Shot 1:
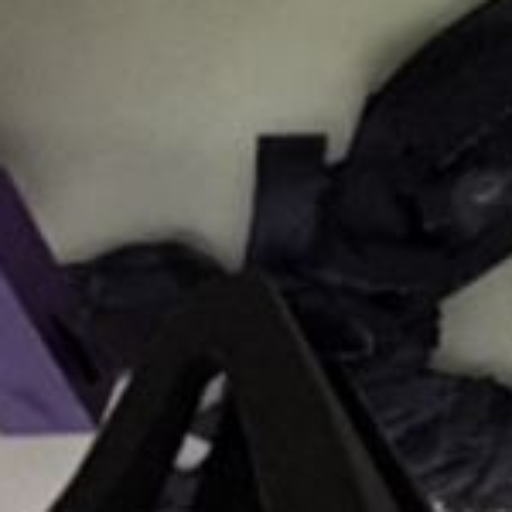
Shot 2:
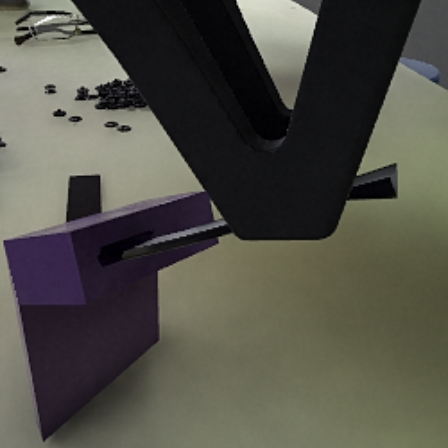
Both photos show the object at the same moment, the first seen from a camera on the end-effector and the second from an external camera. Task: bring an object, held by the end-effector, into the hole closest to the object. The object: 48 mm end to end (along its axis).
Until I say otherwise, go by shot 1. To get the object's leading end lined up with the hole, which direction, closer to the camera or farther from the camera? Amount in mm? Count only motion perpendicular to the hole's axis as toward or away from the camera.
0.5 mm closer
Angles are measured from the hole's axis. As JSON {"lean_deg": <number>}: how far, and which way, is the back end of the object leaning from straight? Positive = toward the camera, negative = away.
{"lean_deg": 10.2}
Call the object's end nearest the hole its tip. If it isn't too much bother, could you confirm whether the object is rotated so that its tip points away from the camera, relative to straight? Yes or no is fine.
Yes
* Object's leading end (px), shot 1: (92,345)
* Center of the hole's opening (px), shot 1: (75,346)
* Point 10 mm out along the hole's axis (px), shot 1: (128,342)
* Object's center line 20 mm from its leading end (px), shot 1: (191,337)
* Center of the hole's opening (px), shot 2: (128,247)
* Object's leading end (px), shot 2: (139,249)
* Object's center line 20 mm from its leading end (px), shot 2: (229,223)
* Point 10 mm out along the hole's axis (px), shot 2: (168,243)
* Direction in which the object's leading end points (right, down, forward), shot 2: [-0.78, 0.24, 0.58]
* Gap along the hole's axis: 3.0 mm
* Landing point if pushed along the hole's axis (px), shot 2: (128,250)
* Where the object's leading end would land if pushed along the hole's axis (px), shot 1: (76,346)
